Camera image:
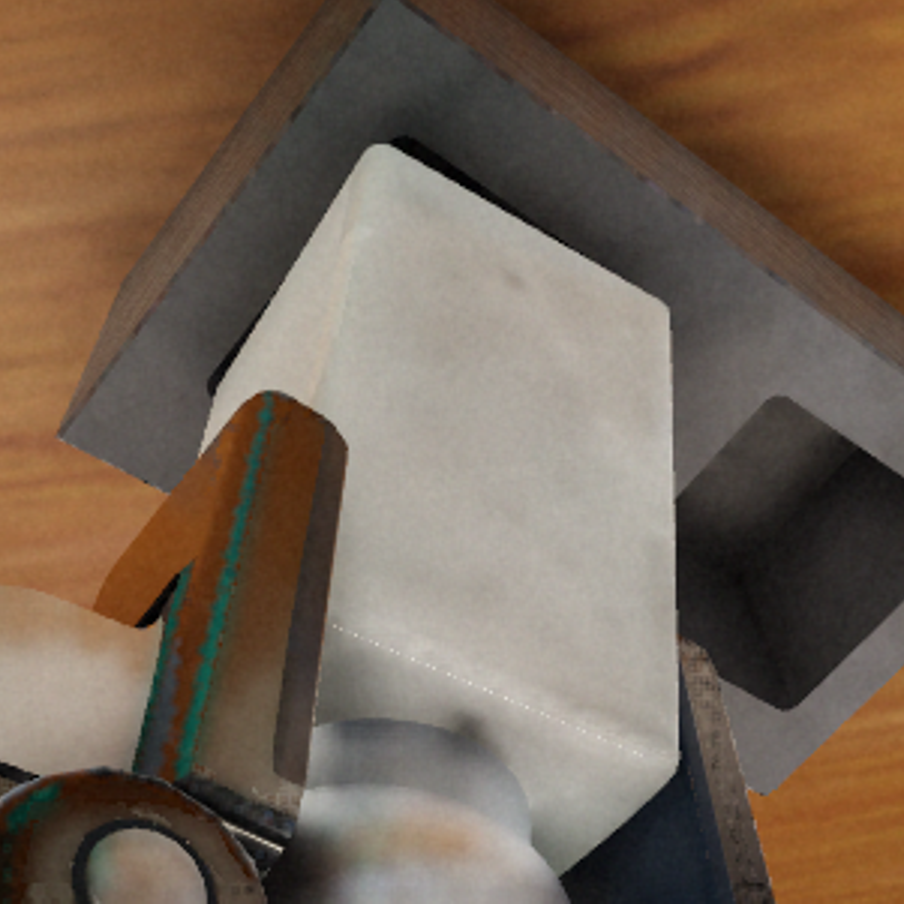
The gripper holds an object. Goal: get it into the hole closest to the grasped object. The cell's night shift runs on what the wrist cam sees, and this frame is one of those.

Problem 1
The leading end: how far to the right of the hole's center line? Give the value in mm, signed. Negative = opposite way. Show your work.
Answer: Leading end at (442, 351), hole at (439, 353)
Gap along the axis ≈ 4.0 mm
Pushed straight in, it lands at (440, 333)
Its miss has a component of 2.6 px to the right
Scale that way ≈ 9.39 px/mm
Offset = 2.6 / 9.39 = 0.3 mm
=> 0.3
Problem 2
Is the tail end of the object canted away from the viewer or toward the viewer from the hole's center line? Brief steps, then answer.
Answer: Leading end at (442, 351)
50 mm back along its center line: (392, 733)
If it were straight, that would be at (474, 693)
The difference has a component of 33.7 px away from the viewer
At about 10.87 px/mm, that's 33.7 / 10.87 = 3.1 mm
Its tail end leans asin(3.1 / 50) = 4° that way, so its leading end points toward the viewer
=> Away
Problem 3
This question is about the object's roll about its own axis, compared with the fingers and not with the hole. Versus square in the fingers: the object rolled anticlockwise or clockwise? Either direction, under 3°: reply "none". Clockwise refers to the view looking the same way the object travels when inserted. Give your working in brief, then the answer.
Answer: Across its leading end, its midline runs from (289, 270) to (582, 424)
Square in the fingers, that would run from (298, 257) to (572, 435)
So it's rolled about 6° anticlockwise
=> Anticlockwise
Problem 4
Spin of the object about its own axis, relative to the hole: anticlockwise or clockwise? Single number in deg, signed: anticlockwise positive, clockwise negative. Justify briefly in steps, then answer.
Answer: Across its leading end, its midline runs from (289, 270) to (582, 424)
Matched to the hole, that would run from (298, 258) to (572, 435)
So it's rolled about 6° anticlockwise
=> 6
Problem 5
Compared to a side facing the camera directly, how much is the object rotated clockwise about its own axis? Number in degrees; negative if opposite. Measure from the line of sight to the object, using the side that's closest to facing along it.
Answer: 24
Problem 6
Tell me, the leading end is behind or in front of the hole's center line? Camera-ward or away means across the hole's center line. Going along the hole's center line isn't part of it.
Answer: In front
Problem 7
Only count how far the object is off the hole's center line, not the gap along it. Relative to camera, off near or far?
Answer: Near
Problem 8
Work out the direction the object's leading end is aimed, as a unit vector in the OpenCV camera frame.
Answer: [-0.05, -0.50, 0.87]
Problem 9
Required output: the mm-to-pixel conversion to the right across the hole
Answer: 9.4
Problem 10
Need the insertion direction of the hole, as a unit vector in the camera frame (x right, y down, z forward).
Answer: [-0.16, -0.44, 0.88]
